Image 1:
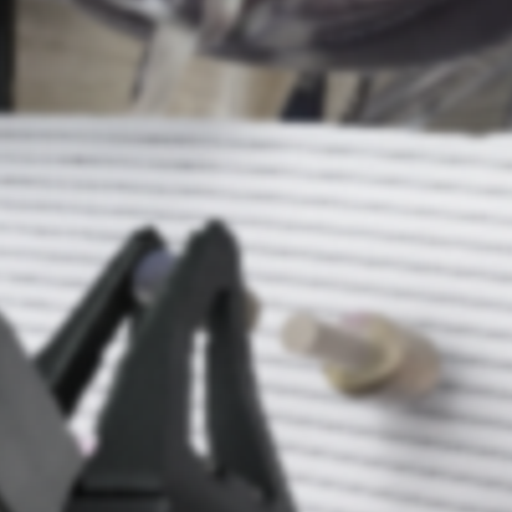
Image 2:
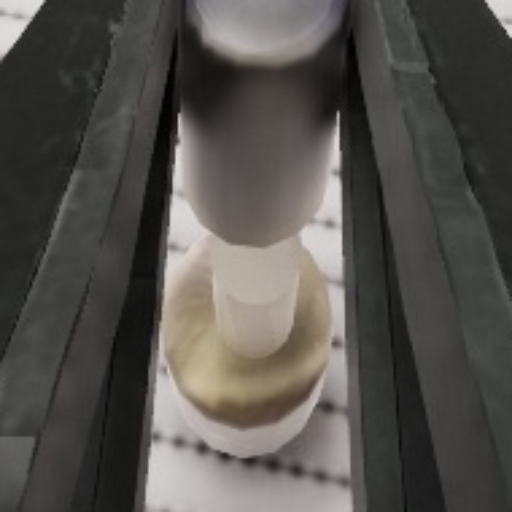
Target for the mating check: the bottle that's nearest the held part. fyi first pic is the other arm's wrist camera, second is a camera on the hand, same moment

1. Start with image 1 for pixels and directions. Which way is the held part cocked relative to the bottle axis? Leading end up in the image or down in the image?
Down
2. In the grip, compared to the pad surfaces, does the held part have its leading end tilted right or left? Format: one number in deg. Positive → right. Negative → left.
0
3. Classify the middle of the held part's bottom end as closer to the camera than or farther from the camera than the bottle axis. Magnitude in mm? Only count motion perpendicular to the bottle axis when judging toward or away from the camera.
0.0 mm
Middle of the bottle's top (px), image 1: [297, 333]
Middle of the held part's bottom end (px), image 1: [237, 315]
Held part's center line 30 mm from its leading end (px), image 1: [174, 286]
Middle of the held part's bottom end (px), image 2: [255, 169]
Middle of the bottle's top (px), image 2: [256, 248]
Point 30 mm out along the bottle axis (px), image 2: [256, 172]
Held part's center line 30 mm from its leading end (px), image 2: [263, 32]
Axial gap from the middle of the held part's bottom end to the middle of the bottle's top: 31.9 mm
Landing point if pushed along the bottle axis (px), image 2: [254, 251]
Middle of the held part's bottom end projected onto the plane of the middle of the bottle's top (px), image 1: [297, 334]
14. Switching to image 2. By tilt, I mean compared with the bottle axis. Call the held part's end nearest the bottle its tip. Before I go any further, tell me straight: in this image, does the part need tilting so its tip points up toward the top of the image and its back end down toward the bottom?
Yes
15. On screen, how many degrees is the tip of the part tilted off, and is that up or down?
4°, down
